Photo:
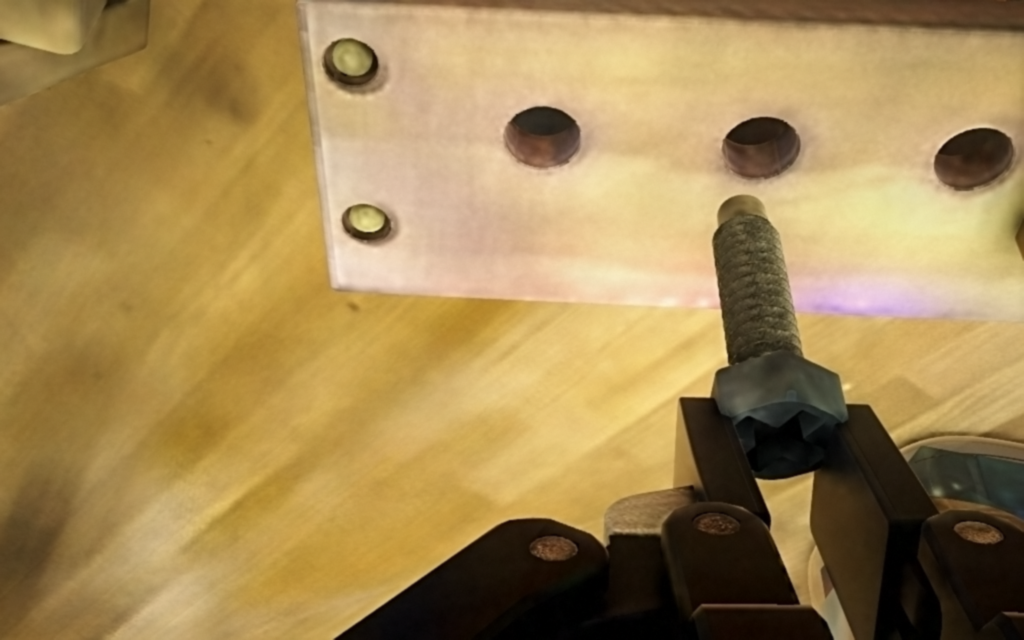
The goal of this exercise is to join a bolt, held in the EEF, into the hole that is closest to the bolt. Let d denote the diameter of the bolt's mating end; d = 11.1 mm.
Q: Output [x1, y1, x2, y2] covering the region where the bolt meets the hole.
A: [580, 100, 910, 430]
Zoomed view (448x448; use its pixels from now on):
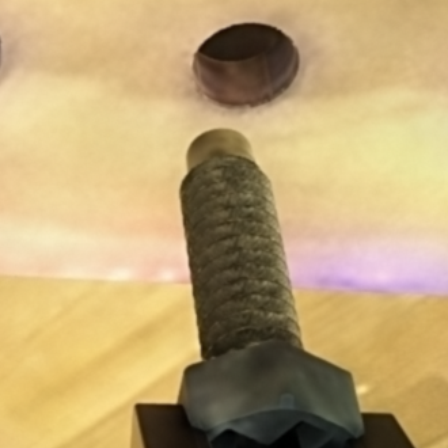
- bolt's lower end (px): (218, 150)
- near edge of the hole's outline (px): (237, 25)
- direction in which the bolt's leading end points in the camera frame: [0.03, -0.72, 0.69]
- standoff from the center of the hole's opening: 19.5 mm
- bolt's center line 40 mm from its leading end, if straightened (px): (254, 385)
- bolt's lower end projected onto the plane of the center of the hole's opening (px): (204, 58)
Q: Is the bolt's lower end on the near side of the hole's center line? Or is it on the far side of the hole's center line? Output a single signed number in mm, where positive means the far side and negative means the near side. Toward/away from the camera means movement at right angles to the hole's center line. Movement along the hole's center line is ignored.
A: -2.7
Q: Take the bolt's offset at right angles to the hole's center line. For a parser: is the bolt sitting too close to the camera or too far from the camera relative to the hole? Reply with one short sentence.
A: It is too close to the camera.
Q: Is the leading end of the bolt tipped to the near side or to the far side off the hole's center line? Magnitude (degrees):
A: near side, 1°
